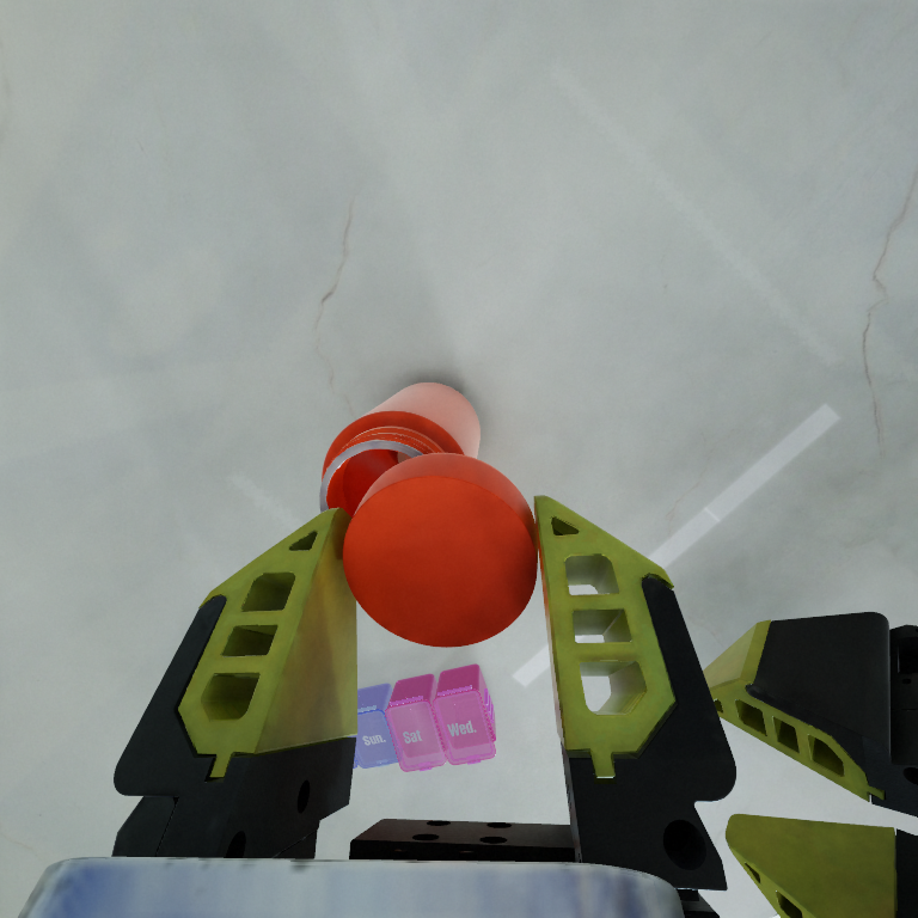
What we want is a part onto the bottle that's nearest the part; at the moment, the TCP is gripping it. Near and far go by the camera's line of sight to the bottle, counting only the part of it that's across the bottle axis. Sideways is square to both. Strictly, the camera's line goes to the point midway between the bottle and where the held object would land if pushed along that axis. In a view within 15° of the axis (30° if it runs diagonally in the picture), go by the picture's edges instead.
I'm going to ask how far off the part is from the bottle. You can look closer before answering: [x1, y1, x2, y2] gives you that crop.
[270, 280, 700, 710]
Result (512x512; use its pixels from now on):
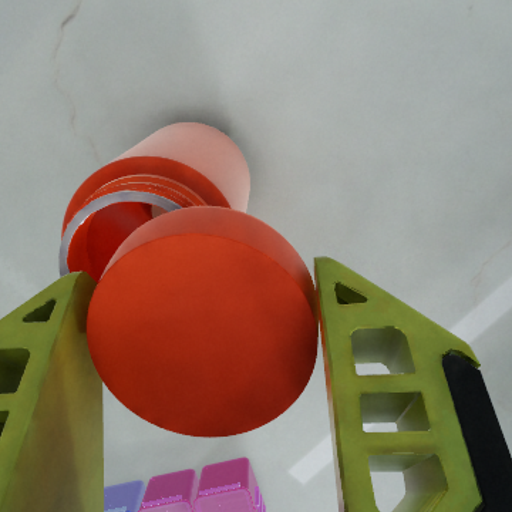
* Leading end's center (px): (210,302)
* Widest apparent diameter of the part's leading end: 204 px
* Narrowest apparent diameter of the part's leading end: 180 px
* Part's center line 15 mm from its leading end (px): (201,334)
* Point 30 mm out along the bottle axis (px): (103,321)
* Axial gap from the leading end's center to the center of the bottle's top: 8.3 mm
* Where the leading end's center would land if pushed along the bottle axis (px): (213,288)
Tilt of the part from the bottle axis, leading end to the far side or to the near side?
Near side
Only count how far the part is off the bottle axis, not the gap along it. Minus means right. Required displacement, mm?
20.6 mm
